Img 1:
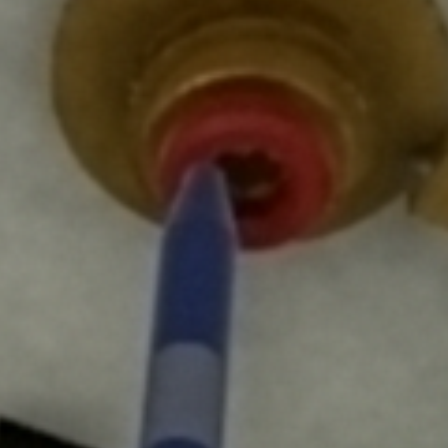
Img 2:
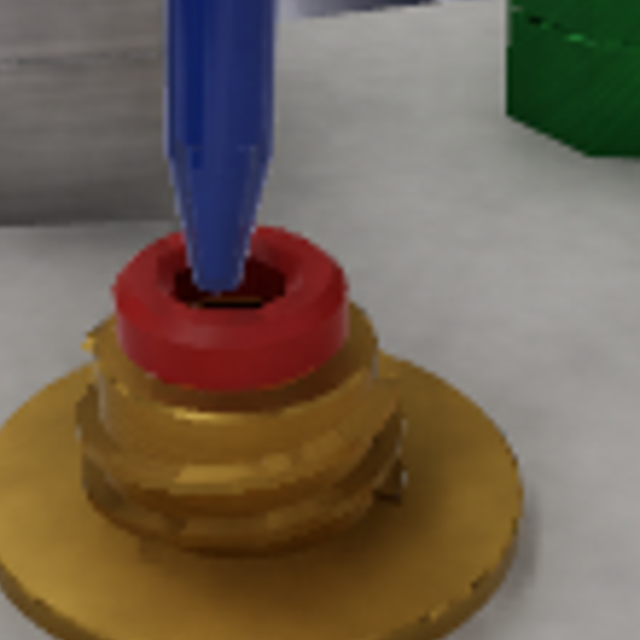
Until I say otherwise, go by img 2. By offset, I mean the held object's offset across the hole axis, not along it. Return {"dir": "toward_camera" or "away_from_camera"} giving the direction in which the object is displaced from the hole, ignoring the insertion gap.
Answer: {"dir": "toward_camera"}
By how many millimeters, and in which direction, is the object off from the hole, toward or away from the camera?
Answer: 5.3 mm toward the camera
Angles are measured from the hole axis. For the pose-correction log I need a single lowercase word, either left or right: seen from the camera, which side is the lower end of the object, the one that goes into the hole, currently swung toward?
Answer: left
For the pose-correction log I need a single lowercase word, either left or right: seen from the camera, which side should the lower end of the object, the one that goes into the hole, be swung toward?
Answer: right
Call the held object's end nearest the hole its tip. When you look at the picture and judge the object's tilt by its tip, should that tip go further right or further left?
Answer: The tip should go further right.
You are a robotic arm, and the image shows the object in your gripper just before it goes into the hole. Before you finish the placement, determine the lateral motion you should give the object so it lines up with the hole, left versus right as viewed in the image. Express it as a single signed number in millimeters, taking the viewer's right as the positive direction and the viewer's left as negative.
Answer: +0.9 mm
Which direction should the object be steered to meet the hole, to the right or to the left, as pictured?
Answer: It should be steered to the right.
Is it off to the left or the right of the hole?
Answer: left
